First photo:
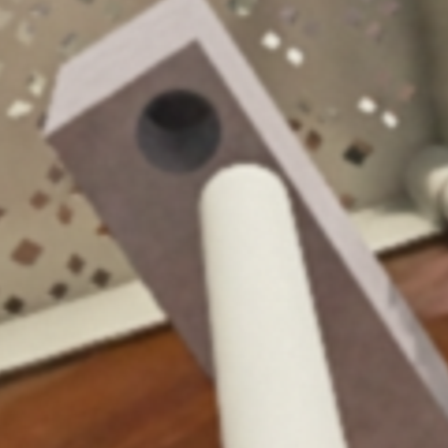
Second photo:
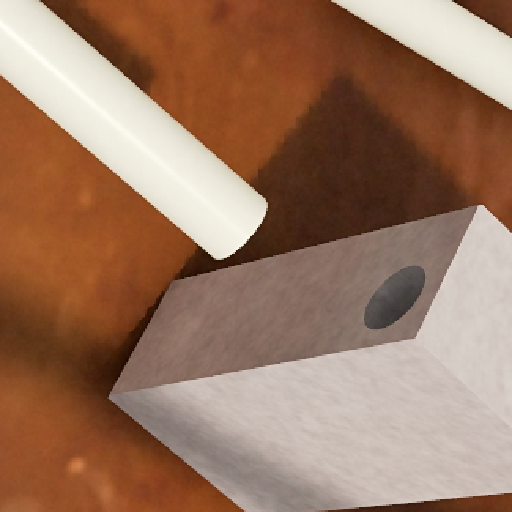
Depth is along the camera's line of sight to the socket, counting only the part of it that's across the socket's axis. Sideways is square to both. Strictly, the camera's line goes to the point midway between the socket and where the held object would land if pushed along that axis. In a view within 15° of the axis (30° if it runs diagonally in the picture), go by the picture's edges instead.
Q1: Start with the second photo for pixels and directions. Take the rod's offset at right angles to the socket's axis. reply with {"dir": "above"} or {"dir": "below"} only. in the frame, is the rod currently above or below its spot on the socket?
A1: {"dir": "below"}
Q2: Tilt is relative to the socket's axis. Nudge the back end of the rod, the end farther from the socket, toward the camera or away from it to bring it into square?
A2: Toward the camera
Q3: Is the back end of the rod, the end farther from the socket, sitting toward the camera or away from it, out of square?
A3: Away from it
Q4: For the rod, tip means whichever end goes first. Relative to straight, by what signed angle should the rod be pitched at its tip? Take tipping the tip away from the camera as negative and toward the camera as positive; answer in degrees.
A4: -5°
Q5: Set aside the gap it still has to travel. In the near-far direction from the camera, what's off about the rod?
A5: It's too far from the camera.
